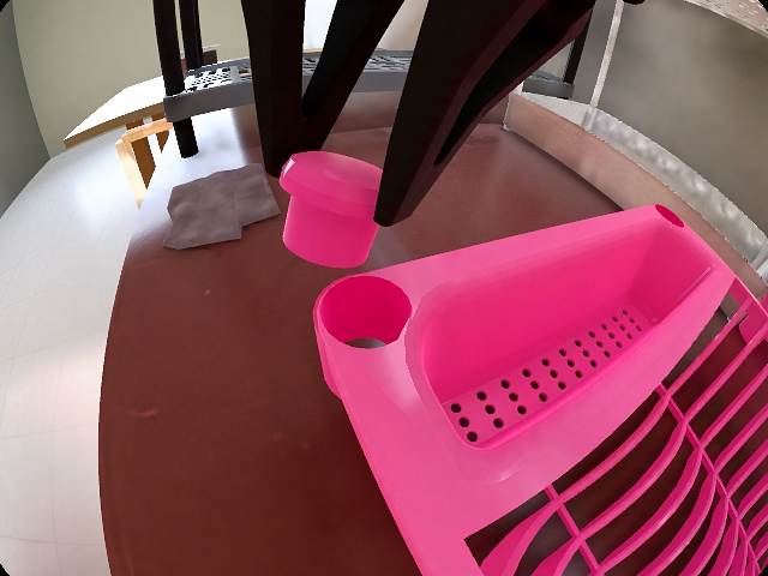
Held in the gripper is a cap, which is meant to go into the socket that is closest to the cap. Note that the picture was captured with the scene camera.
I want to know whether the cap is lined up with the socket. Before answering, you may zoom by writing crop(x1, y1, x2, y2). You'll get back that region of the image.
crop(200, 130, 490, 420)
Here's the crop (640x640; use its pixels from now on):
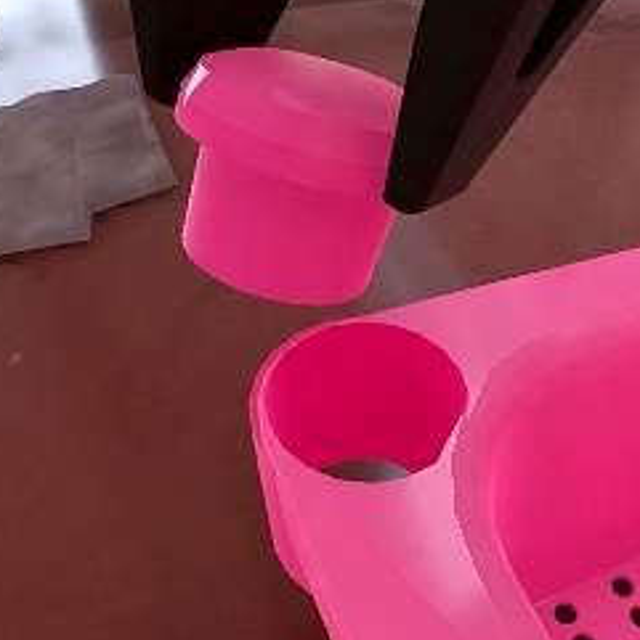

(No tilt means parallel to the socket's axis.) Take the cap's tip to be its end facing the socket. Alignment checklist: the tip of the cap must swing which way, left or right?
right

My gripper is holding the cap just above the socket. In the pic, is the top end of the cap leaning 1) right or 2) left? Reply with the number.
1

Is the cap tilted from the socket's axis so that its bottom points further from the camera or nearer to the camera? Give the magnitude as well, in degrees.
15 degrees nearer

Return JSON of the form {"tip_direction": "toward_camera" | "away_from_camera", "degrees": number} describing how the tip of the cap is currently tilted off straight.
{"tip_direction": "toward_camera", "degrees": 15}

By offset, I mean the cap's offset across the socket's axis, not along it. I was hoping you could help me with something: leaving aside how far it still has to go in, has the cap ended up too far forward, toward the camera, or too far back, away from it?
back

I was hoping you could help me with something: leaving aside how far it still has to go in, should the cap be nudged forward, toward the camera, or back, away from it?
forward

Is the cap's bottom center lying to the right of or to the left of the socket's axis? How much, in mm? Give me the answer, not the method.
10 mm left

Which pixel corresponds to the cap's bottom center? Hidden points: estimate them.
(276, 254)

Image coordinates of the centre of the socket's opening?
(367, 395)

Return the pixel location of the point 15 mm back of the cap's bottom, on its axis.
(312, 132)

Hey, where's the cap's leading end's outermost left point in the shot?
(183, 232)

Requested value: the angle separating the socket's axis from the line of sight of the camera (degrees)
39

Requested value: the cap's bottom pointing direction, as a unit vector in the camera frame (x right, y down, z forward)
[-0.32, 0.82, 0.47]

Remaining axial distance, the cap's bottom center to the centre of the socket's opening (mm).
12 mm

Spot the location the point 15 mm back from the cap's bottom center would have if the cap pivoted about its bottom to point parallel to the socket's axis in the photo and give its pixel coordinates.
(268, 142)

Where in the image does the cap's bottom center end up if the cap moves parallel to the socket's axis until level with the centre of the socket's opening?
(282, 328)
